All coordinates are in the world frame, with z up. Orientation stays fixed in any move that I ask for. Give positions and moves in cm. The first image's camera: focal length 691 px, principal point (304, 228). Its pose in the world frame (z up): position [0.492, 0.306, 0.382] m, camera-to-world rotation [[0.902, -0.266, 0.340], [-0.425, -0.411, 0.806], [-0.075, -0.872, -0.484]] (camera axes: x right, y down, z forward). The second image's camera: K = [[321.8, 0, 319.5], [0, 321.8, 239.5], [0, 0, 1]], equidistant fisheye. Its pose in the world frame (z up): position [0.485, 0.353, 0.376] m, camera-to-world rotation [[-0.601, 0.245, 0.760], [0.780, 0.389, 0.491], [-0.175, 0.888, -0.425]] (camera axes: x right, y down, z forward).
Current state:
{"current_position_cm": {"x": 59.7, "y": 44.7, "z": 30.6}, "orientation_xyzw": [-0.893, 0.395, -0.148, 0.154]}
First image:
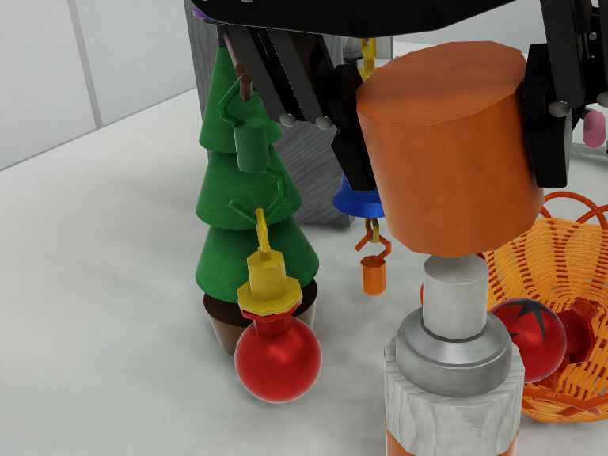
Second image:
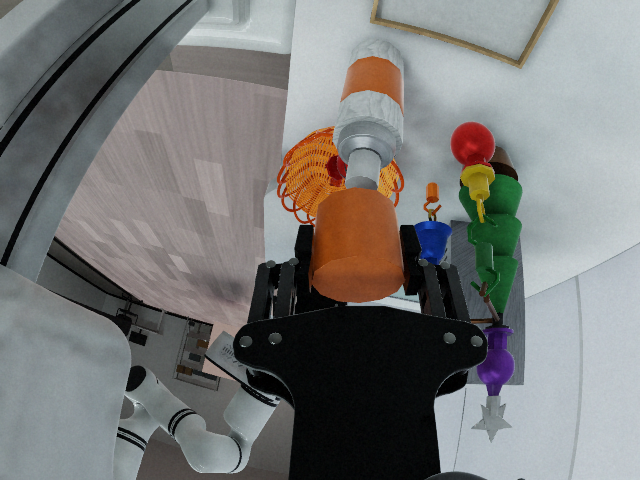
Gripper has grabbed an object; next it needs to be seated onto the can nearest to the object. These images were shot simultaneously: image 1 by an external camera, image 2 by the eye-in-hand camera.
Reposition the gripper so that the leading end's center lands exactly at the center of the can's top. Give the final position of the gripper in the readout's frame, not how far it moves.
{"x": 59.4, "y": 44.5, "z": 28.9}
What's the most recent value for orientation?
[-0.893, 0.395, -0.148, 0.154]
